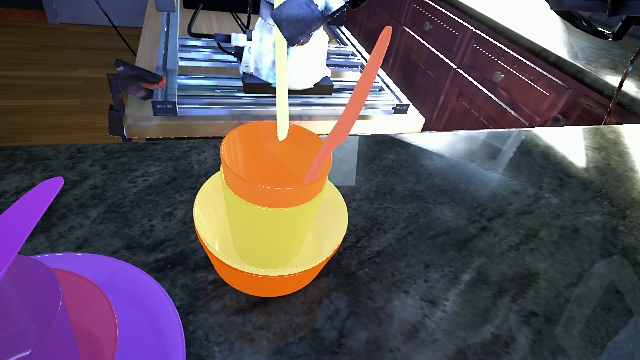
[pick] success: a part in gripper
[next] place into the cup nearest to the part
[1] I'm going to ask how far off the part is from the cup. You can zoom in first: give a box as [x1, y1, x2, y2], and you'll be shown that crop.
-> [140, 0, 370, 230]
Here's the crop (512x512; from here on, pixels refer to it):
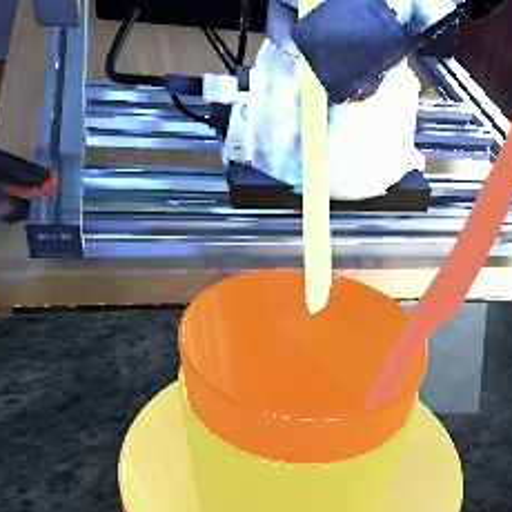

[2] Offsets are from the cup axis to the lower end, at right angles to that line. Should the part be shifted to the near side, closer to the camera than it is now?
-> Yes

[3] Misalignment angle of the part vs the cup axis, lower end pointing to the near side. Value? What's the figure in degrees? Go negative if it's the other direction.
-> +11

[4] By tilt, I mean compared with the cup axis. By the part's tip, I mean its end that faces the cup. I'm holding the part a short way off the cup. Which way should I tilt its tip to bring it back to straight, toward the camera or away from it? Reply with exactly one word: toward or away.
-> away

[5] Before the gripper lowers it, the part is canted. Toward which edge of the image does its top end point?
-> Left

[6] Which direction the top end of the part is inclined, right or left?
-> It is inclined to the left.
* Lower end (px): (316, 311)
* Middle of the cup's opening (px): (307, 336)
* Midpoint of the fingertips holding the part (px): (322, 64)
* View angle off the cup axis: 54 deg
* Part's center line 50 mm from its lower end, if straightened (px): (333, 156)
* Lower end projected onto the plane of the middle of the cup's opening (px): (314, 329)
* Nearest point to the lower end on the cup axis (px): (309, 318)
